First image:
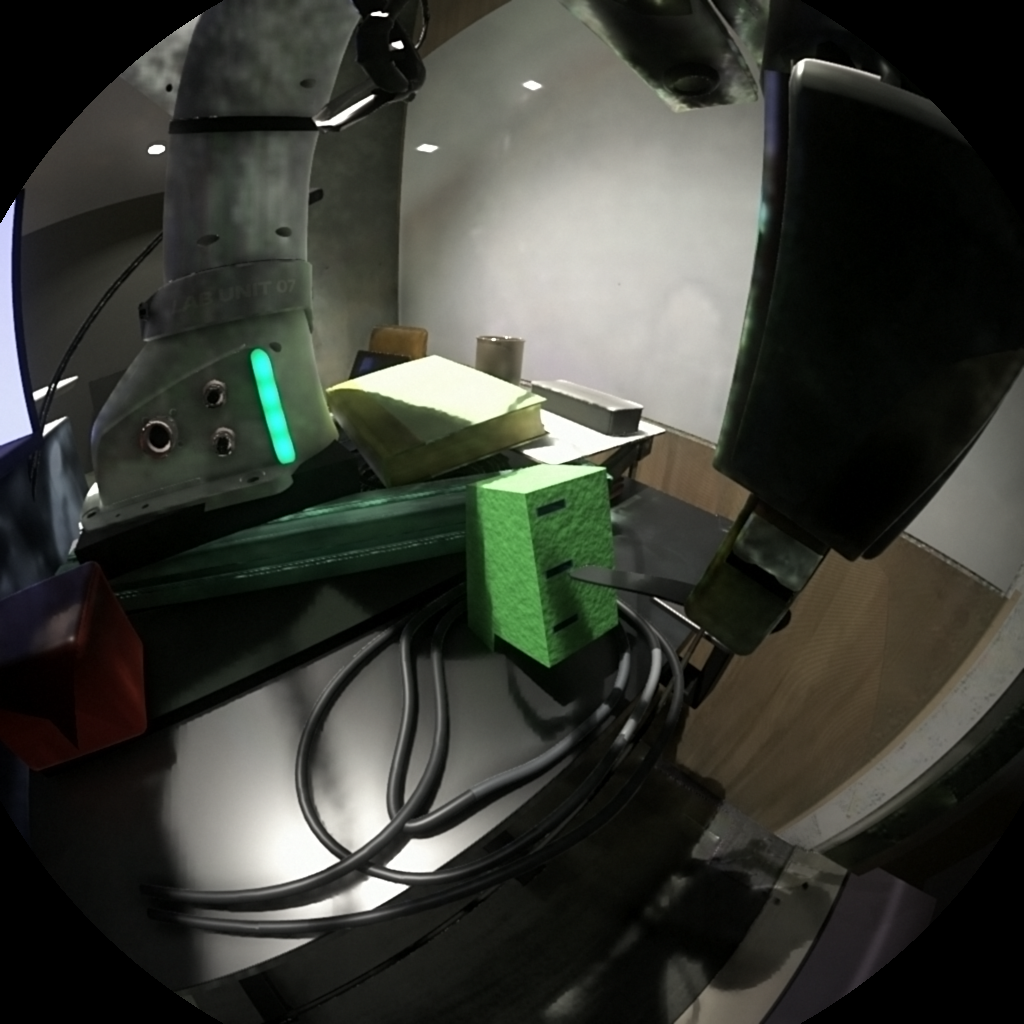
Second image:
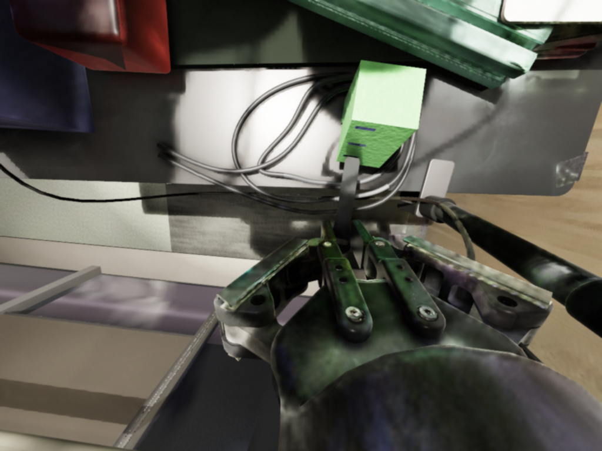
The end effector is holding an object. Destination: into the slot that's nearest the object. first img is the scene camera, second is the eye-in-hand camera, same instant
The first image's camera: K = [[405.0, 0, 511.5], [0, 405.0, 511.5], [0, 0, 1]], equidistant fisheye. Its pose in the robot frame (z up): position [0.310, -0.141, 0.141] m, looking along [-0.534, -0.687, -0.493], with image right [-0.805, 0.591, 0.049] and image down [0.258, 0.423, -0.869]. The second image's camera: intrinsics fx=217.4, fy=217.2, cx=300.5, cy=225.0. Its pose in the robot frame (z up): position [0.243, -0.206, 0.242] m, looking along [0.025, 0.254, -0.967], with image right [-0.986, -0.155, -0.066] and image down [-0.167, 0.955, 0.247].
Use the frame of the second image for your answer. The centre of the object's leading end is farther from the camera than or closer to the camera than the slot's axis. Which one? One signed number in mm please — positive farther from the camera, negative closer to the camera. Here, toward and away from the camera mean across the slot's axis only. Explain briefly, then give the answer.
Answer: The second image: leading end at (353, 157), slot at (357, 144)
The first image: leading end at (577, 570), slot at (559, 569)
Let g be the gap along the axis, d the offset away from the second image's camera, and s the offset to the right in the second image
s ≈ -1.5 mm
In the second image it looks 10.5 mm out along the axis: 0.9 g + 0.44 d = 10.5
In the first image it looks -1.8 mm across the axis (down is positive): 0.73 d - 0.69 s = -1.8
Solving: g = 13.6 mm, d = -3.9 mm
=> -3.9
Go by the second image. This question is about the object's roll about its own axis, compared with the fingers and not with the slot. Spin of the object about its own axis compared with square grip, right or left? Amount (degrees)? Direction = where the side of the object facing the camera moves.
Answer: 1° right
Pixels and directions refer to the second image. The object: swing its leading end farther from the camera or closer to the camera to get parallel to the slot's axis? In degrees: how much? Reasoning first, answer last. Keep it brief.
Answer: If it were straight, the object would be seen about 67° from end-on
It's seen about 64° from end-on
Its rear end leans 67 - 64 = 3° closer to the camera, so its leading end points farther from the camera
=> 3° closer
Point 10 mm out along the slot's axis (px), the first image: (576, 574)
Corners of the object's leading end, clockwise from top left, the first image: (566, 573), (587, 564), (588, 567), (567, 576)
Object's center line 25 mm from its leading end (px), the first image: (627, 583)
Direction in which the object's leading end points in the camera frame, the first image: [-0.56, -0.08, 0.83]
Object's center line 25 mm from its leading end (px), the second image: (348, 185)
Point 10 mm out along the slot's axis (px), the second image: (355, 155)
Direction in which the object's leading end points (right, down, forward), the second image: [0.18, -0.98, 0.12]
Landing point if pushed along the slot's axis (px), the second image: (355, 142)
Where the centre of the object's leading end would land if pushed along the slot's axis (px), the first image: (554, 562)
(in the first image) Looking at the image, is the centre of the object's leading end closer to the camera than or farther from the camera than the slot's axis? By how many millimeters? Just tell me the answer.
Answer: 3.8 mm closer
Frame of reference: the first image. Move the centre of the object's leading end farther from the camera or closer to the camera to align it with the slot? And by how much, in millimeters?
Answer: 3.8 mm farther
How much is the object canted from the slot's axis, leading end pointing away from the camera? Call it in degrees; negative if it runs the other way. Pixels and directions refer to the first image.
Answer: 2
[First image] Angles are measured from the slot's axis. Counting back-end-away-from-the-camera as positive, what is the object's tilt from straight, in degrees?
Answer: -2 degrees
